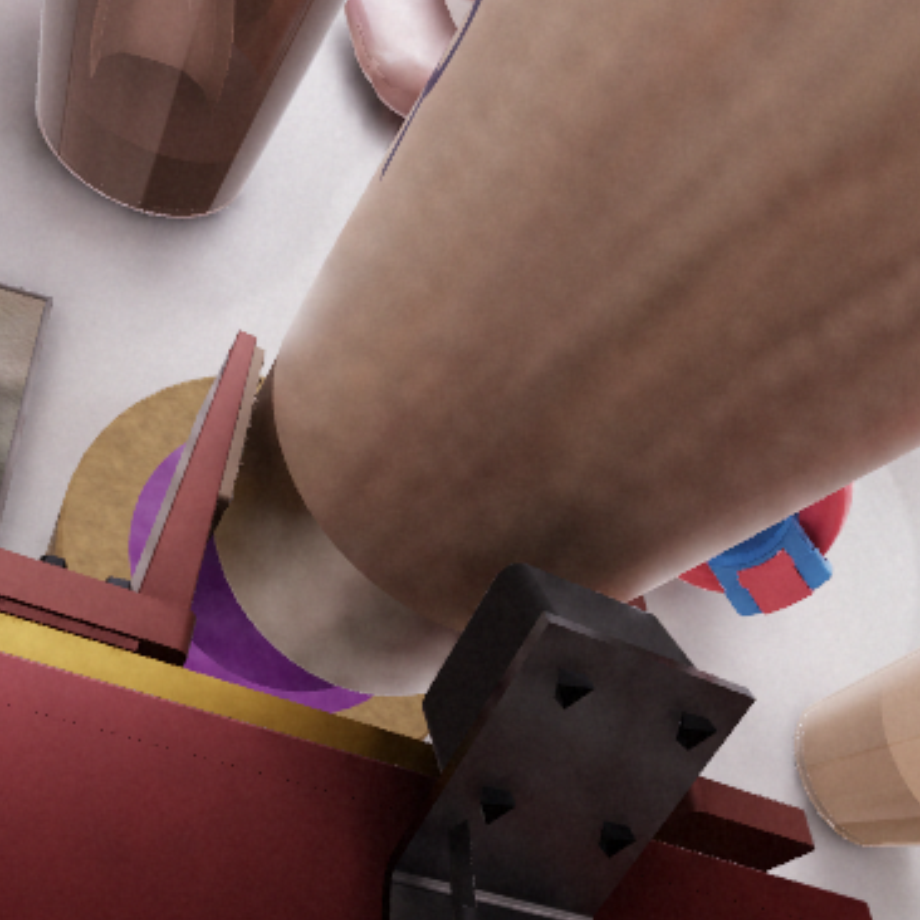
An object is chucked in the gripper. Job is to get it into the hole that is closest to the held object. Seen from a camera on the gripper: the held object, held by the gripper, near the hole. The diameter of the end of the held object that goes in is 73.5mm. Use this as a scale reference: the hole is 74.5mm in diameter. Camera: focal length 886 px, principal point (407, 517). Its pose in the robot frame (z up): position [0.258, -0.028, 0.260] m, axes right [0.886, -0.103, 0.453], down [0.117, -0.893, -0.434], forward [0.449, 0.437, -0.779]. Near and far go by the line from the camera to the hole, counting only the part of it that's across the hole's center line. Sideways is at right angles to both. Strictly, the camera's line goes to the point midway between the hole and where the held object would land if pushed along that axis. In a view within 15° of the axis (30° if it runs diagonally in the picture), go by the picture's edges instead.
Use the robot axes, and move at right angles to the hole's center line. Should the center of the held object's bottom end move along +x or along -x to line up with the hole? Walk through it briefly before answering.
Move right ≈ -10.5 mm, along [0.74, -0.67, 0.00]
Move farther from the camera ≈ 17.1 mm, along [0.67, 0.74, 0.00]
x: -10.5 × 0.74 + 17.1 × 0.67 = 3.7 mm
Answer: +x

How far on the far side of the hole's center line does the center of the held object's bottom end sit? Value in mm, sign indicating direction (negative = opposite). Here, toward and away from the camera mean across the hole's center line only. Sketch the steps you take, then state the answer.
Leading end at (369, 539), hole at (291, 559)
Gap along the axis ≈ 55.3 mm
Pushed straight in, it lands at (281, 626)
Its miss has a component of 55.6 px closer to the camera
Scale that way ≈ 3.25 px/mm
Offset = 55.6 / 3.25 = 17.1 mm
Answer: -17.1

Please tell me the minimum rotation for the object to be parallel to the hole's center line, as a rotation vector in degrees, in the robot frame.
[0, 0, 0]

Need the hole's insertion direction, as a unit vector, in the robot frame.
[0.00, 0.00, -1.00]

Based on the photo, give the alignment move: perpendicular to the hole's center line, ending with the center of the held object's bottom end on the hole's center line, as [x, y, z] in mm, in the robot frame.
[3.6, 19.7, 0.0]
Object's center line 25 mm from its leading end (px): (424, 486)
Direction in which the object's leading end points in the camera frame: [-0.46, 0.43, 0.78]
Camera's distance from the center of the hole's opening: 24.6 cm
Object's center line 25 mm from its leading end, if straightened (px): (423, 485)
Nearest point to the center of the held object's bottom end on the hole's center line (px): (376, 462)
